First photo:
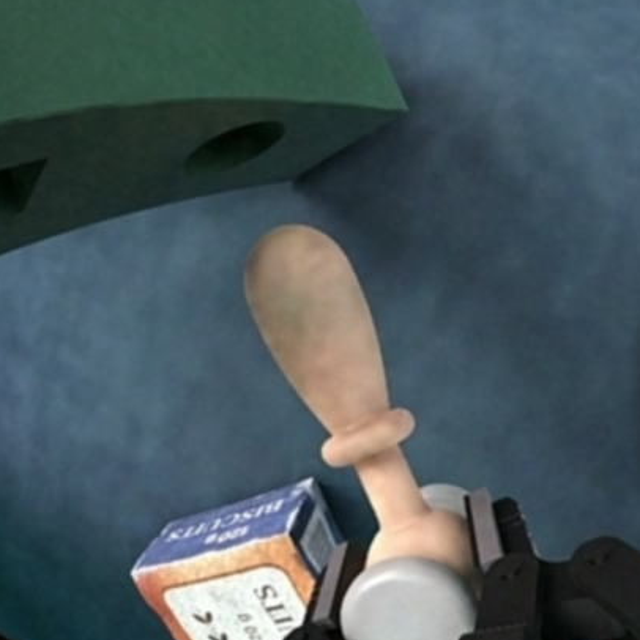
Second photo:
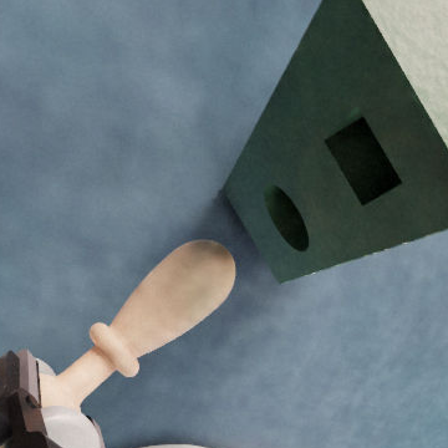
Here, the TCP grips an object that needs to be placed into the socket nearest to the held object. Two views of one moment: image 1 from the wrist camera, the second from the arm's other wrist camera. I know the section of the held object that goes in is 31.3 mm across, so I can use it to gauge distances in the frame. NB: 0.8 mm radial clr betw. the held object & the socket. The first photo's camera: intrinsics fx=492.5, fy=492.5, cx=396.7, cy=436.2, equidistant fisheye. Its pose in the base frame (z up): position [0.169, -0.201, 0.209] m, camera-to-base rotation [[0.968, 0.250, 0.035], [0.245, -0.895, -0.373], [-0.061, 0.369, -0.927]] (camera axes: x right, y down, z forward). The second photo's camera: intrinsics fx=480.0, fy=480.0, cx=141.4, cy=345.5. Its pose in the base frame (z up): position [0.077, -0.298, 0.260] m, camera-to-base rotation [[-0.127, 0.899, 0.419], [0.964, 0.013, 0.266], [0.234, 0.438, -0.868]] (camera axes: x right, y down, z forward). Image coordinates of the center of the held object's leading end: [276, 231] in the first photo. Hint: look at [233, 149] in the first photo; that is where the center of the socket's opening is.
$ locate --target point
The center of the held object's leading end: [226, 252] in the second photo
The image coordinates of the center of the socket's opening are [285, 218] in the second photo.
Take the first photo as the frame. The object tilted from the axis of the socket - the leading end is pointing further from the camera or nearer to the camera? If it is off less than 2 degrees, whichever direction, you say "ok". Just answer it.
further
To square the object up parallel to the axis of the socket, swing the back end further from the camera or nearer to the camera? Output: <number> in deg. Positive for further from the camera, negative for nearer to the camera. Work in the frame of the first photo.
14
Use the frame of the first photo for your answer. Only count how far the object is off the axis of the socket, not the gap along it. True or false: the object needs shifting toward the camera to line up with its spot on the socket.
True
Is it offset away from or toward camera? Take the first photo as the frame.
Away
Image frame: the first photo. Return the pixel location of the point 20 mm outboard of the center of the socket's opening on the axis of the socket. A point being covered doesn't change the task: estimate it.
[257, 208]
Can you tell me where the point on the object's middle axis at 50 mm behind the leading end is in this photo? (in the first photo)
[343, 384]
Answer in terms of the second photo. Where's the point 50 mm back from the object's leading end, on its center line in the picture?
[142, 325]
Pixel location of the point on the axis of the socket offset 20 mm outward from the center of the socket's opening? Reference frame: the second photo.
[245, 242]
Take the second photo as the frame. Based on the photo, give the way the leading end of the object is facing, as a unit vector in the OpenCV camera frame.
[0.75, -0.65, 0.13]
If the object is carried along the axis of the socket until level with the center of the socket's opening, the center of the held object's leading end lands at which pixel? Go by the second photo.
[281, 218]
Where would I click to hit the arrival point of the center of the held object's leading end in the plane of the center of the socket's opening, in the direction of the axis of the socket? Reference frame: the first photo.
[242, 150]
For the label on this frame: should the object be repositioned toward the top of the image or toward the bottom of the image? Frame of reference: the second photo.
Bottom
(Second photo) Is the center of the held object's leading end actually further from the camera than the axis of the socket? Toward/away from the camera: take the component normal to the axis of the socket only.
yes
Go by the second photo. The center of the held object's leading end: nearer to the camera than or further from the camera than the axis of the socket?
further
